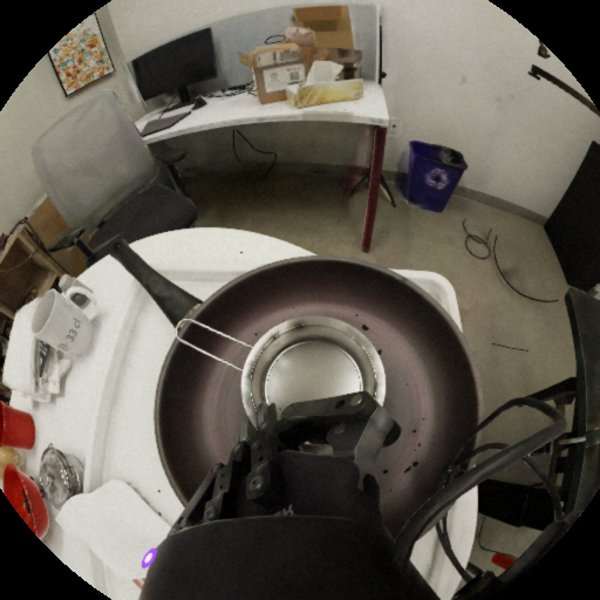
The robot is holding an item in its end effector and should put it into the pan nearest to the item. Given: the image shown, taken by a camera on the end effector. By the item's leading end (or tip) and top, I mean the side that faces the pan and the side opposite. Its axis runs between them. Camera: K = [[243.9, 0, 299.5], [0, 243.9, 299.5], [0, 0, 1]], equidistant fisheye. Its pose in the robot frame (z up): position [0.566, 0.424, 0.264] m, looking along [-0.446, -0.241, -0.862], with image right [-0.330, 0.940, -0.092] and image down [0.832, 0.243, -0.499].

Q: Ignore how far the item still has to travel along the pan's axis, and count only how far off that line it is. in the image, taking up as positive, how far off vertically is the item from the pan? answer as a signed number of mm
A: +14.5 mm
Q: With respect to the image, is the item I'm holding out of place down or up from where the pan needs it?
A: up
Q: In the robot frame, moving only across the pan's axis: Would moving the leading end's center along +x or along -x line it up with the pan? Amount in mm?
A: +x, 13.1 mm
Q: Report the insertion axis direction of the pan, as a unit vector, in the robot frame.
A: [0.00, 0.00, -1.00]
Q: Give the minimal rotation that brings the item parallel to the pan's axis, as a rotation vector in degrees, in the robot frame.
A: [3, -2, 0]
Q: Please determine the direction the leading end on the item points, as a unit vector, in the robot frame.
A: [-0.03, -0.04, -1.00]
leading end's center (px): (313, 387)
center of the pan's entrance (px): (316, 406)
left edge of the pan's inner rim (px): (159, 396)
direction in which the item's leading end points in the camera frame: [0.06, 0.46, 0.89]
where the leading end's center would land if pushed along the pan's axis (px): (314, 389)
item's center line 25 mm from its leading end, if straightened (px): (312, 381)
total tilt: 3°
